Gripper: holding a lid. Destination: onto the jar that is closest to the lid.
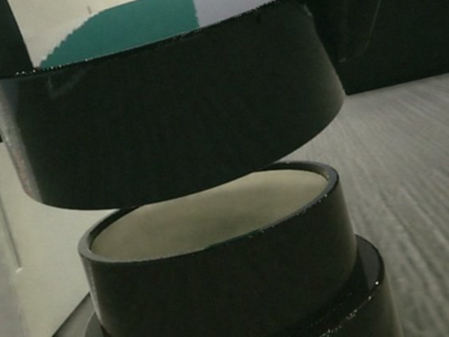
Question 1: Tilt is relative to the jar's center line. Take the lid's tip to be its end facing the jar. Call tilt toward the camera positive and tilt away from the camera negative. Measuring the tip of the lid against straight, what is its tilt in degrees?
-13°
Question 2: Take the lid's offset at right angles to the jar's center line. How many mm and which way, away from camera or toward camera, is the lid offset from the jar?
5.4 mm toward the camera.
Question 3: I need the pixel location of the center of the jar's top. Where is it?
[206, 202]
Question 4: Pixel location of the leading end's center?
[180, 122]
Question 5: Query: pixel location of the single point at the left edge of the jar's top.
[77, 240]
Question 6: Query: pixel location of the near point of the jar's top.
[219, 246]
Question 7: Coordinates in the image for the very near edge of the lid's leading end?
[200, 193]
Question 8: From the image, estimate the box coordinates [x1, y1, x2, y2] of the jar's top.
[77, 159, 339, 263]
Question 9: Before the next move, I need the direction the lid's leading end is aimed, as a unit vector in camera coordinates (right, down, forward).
[0.26, 0.92, 0.29]
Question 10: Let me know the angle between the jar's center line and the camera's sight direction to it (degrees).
75
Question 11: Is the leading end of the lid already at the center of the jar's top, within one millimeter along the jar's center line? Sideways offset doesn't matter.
No
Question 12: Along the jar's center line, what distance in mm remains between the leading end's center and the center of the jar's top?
13.3 mm
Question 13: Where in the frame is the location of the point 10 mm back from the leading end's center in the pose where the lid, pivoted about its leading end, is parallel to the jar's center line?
[160, 53]
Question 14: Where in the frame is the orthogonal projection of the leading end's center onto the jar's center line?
[181, 118]
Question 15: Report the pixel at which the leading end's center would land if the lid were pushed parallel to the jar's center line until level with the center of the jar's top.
[205, 213]
